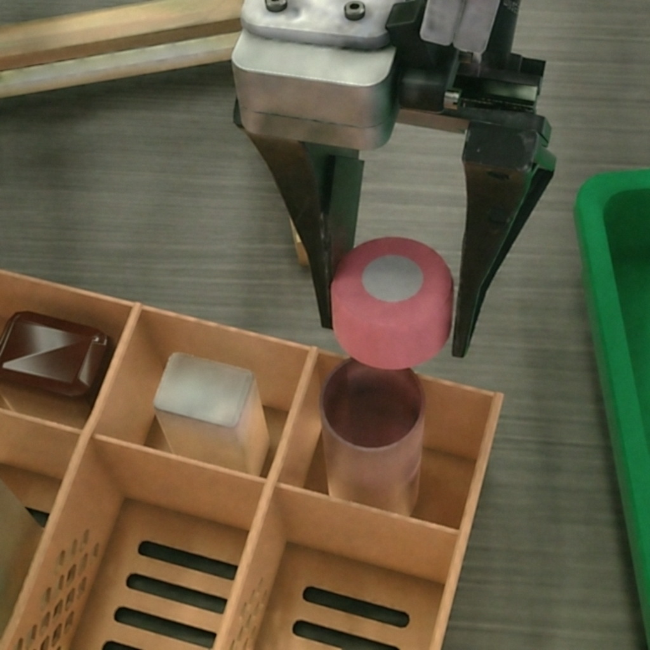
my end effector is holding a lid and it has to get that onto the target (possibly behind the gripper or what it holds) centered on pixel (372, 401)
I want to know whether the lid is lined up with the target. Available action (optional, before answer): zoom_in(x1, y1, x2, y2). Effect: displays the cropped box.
zoom_in(220, 200, 530, 510)
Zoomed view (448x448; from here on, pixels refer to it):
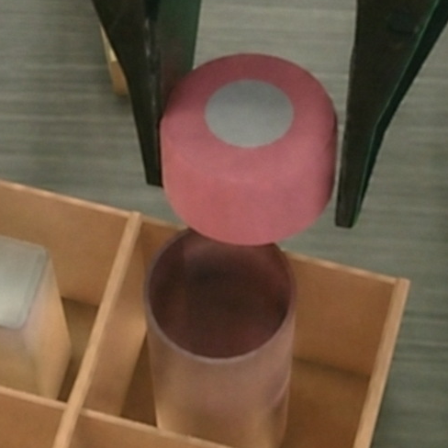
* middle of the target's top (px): (219, 291)
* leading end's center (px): (248, 175)
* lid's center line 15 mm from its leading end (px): (249, 138)
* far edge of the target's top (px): (220, 220)
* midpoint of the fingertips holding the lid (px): (240, 204)
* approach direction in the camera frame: [0.04, 0.42, 0.91]
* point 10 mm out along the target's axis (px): (219, 277)
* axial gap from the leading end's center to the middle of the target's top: 31.1 mm
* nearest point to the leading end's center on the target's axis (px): (219, 246)
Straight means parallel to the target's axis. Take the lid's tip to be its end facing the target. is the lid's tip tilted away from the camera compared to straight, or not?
no
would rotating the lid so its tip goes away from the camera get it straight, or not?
yes
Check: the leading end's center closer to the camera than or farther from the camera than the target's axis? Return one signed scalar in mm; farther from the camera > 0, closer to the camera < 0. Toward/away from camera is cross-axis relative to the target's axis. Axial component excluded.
19.8
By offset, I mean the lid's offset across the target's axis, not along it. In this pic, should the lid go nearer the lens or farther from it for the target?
Nearer
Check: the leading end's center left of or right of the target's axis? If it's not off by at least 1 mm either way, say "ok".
right
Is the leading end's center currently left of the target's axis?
no
